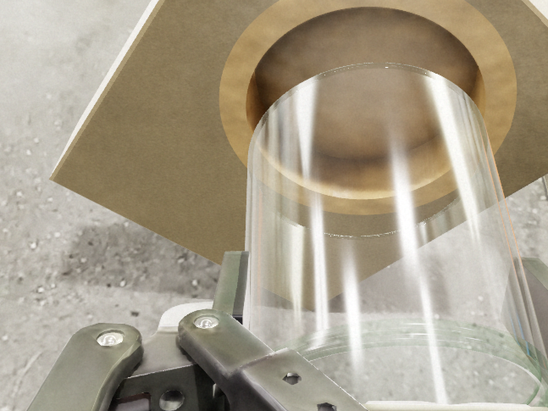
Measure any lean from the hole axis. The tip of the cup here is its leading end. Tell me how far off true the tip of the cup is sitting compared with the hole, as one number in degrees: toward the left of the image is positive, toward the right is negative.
5°
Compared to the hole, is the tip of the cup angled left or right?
Left.
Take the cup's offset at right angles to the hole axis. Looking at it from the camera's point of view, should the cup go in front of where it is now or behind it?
front
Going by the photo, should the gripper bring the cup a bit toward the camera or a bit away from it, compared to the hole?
A bit toward the camera, 7.5 mm.
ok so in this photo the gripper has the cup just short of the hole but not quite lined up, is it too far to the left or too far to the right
too far to the right
